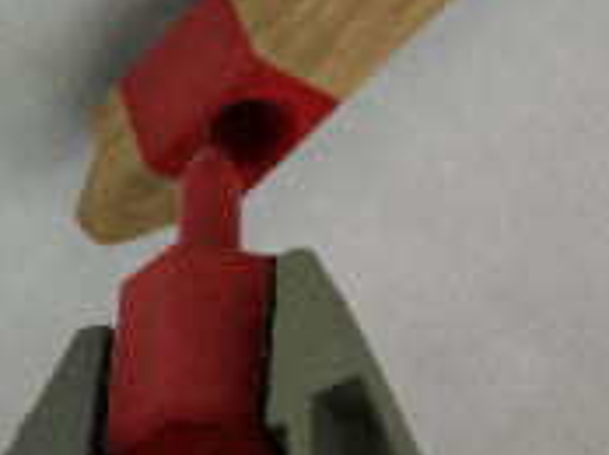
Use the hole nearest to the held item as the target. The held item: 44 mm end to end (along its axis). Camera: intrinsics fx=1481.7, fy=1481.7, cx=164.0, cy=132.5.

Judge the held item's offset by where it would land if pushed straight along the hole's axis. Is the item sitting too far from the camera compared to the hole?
No
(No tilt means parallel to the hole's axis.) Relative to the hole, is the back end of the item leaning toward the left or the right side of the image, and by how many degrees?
Toward the left side, 14.9 degrees
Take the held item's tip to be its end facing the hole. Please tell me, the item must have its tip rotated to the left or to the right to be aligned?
To the left.
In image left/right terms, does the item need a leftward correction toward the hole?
No
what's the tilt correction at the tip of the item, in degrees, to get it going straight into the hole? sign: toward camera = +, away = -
+7.6°
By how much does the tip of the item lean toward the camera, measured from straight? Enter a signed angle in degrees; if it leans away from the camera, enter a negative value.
-7.6°
